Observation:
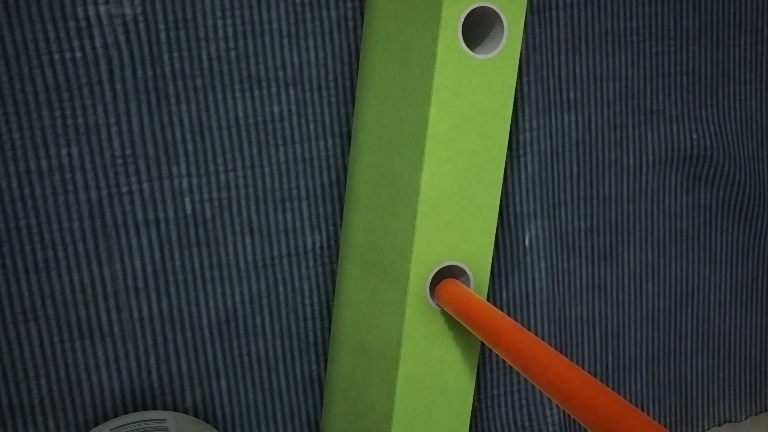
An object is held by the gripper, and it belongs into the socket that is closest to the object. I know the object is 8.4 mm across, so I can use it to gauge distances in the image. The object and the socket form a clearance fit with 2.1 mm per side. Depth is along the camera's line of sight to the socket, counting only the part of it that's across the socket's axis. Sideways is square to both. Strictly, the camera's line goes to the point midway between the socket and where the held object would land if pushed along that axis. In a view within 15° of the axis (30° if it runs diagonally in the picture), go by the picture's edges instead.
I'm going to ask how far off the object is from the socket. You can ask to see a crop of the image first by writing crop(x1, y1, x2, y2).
crop(400, 250, 500, 350)
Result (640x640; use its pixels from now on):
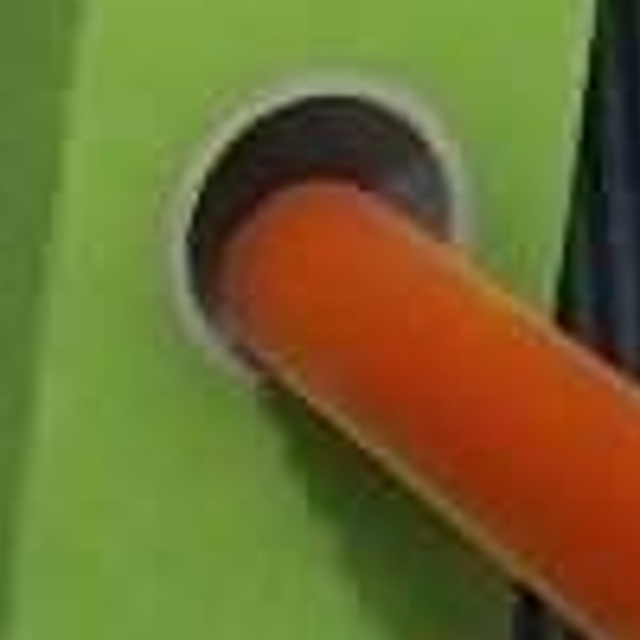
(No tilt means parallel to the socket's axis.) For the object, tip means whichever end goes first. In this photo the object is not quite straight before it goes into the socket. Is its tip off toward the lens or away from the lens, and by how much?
Away from the lens, 4°
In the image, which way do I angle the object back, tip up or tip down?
Tip down
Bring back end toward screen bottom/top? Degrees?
Toward screen top, 3°
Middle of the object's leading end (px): (311, 273)
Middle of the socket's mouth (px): (320, 235)
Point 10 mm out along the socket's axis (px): (425, 299)
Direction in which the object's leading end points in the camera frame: [-0.28, -0.19, 0.94]
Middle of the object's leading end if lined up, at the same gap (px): (331, 242)
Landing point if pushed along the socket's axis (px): (300, 266)
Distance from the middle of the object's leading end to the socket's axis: 2 mm
